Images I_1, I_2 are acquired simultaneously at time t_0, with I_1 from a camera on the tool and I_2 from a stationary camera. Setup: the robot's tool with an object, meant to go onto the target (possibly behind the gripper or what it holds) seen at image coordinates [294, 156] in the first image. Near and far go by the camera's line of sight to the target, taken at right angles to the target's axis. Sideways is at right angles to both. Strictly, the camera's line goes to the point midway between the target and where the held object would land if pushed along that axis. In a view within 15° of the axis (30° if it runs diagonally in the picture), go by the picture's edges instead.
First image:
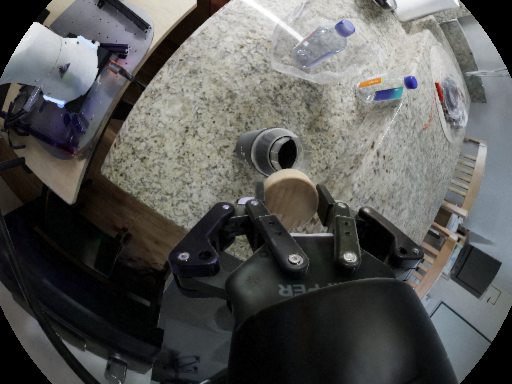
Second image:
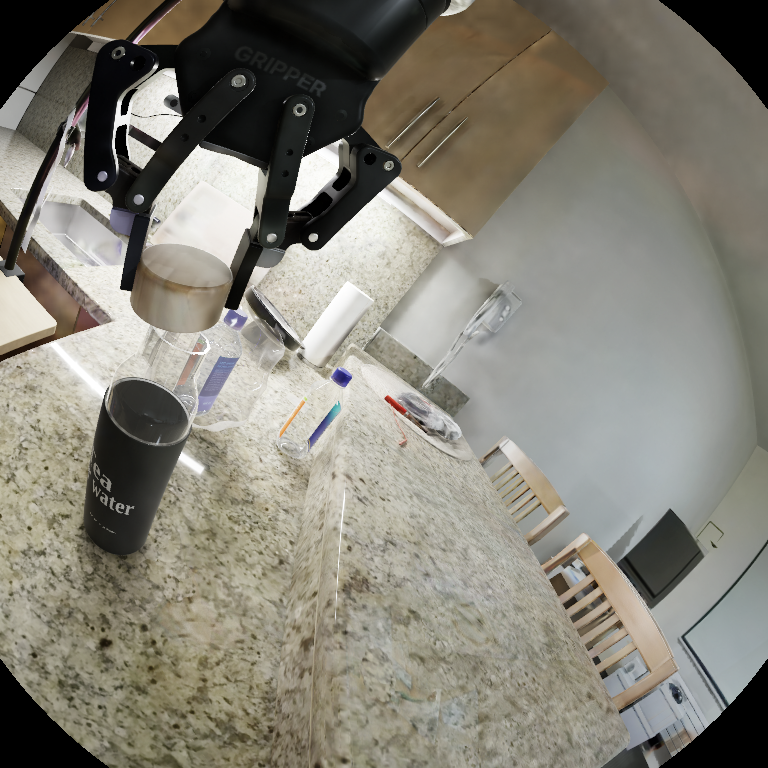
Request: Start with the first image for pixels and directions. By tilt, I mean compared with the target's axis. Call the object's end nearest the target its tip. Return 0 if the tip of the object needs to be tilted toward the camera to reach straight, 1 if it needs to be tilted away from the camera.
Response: 0
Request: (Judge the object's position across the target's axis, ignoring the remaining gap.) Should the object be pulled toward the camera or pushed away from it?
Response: pushed
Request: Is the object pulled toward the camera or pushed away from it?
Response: pulled
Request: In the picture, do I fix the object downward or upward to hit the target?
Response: Fix it upward in the picture.
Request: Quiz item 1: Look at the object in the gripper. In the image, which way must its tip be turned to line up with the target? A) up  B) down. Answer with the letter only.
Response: B
